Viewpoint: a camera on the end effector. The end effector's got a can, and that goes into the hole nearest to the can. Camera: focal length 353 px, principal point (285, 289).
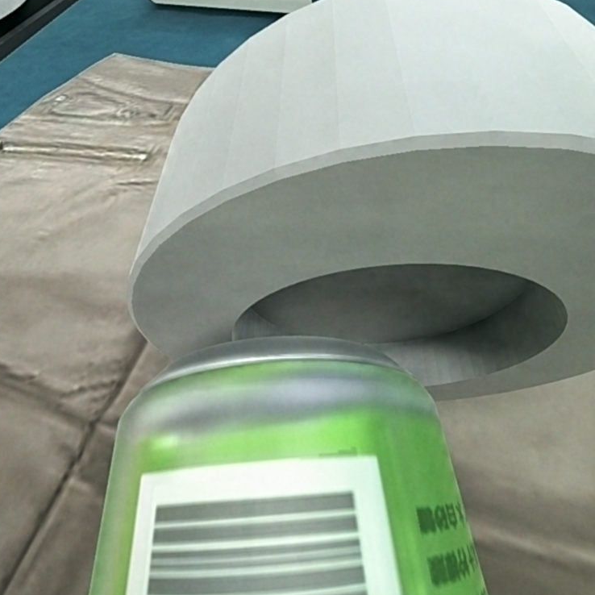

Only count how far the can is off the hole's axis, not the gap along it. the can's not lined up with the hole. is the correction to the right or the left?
to the right
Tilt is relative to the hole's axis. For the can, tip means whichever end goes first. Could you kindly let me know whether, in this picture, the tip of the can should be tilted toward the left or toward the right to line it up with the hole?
The tip should be tilted toward the right.
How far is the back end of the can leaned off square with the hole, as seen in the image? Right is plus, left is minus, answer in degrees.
6°
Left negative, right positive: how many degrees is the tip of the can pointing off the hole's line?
-6°
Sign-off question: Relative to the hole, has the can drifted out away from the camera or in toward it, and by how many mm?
Out away from the camera, 4.6 mm
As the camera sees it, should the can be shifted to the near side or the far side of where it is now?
the near side
